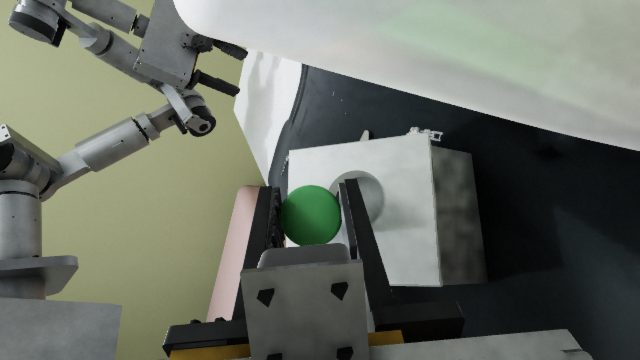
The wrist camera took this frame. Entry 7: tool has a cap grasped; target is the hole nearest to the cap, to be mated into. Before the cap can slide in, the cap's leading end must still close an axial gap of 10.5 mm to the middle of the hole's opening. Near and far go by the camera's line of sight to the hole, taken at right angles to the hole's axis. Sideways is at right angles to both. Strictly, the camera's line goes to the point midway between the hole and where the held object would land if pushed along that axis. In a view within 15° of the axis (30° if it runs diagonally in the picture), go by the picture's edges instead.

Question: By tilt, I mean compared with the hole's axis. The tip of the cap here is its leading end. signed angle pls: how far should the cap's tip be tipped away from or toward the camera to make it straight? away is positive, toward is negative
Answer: -24°

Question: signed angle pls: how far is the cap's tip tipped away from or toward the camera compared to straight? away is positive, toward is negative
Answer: +24°

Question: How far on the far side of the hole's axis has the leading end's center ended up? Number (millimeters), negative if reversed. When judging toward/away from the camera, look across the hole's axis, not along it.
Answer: +14.9

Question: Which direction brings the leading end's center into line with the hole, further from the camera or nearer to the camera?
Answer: nearer
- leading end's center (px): (312, 212)
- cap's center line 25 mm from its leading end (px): (310, 216)
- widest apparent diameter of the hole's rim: 60 px
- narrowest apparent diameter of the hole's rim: 57 px
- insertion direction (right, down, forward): [0.36, 0.24, 0.90]
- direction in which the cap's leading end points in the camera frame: [0.01, 0.02, 1.00]
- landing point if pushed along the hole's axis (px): (319, 215)
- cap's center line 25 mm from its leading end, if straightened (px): (294, 204)
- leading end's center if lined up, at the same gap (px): (349, 195)
